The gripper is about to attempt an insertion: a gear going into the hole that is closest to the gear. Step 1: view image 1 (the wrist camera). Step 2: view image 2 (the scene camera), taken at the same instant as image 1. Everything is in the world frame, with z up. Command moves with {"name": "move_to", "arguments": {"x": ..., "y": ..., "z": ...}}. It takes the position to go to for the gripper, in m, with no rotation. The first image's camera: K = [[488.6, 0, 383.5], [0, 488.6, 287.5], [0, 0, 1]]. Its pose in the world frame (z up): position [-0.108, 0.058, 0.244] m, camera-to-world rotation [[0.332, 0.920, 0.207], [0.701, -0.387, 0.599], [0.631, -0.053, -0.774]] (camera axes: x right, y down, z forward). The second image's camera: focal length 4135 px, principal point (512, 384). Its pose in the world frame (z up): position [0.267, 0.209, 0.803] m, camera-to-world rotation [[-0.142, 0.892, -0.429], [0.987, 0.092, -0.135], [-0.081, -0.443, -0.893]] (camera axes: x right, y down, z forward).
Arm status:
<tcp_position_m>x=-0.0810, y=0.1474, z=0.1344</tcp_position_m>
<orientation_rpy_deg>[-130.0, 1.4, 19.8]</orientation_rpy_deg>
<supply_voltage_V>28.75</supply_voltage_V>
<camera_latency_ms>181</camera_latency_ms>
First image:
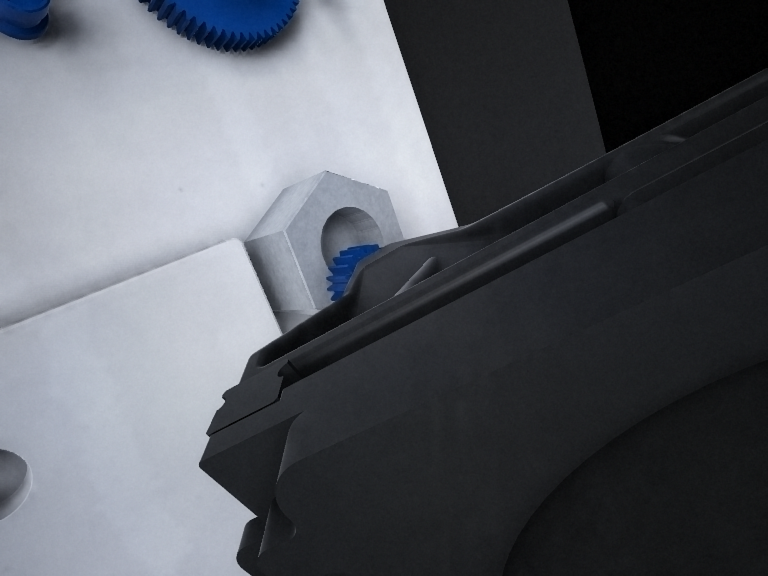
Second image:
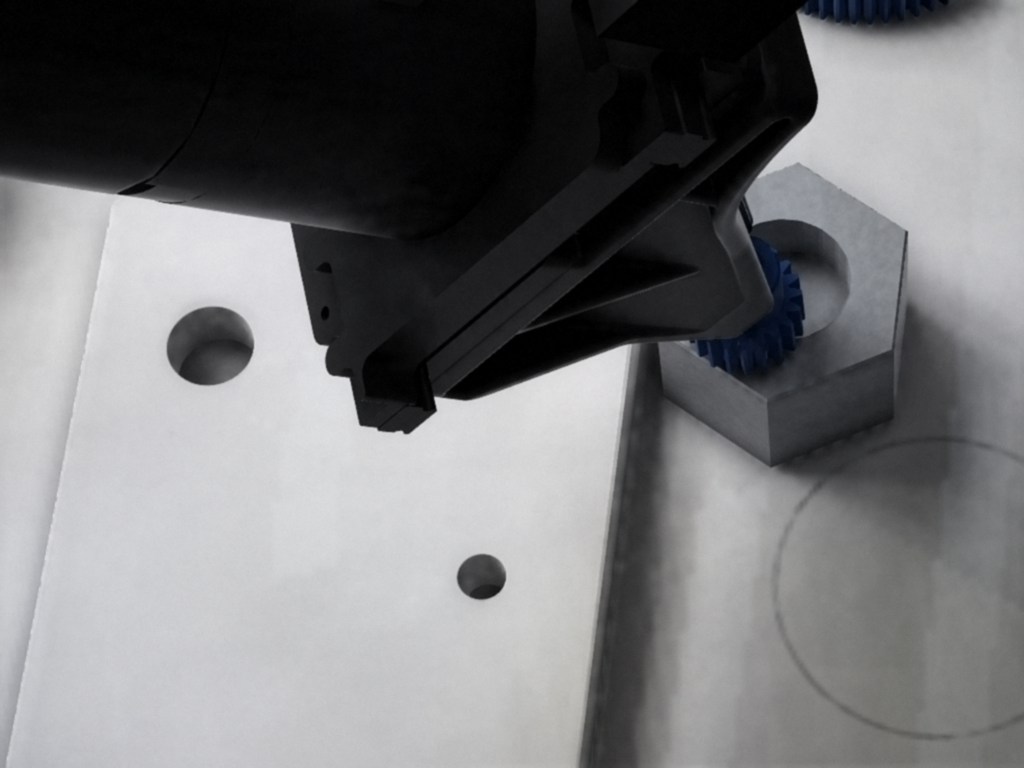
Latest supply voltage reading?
28.75 V
